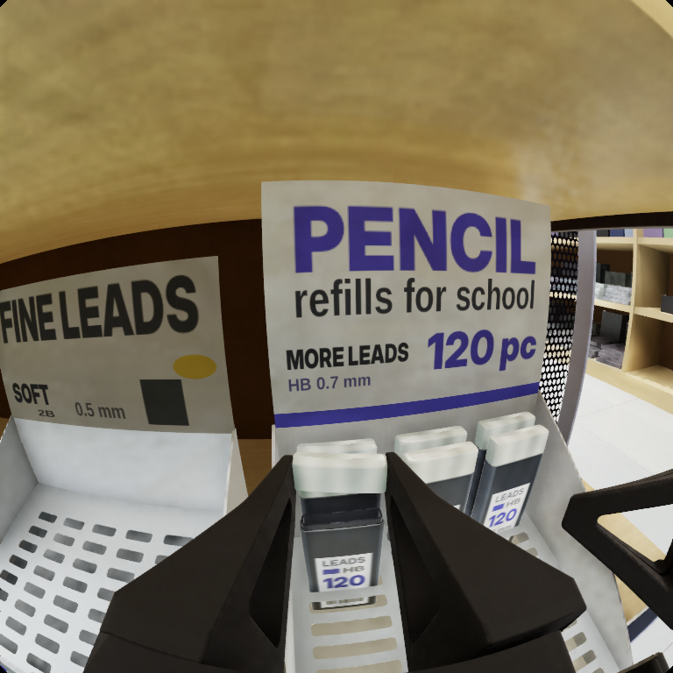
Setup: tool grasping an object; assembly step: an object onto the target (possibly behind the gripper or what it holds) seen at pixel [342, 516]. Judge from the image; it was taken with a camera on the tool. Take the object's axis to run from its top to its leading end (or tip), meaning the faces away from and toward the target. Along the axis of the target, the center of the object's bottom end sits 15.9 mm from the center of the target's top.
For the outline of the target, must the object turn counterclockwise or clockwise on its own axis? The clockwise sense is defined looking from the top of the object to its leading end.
counterclockwise
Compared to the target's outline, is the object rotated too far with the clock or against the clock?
with
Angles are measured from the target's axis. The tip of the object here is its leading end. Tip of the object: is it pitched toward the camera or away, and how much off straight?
Away, 2°
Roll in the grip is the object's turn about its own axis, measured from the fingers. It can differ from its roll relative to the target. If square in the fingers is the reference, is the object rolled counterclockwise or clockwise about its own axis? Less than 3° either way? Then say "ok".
clockwise
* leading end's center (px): (339, 485)
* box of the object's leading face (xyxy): [292, 476, 386, 493]
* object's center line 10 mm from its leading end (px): (339, 463)
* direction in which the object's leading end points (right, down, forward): [0.03, 0.97, 0.25]
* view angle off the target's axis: 45°
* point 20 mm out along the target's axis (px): (341, 476)
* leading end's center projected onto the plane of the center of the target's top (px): (340, 517)
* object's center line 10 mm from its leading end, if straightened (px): (339, 463)
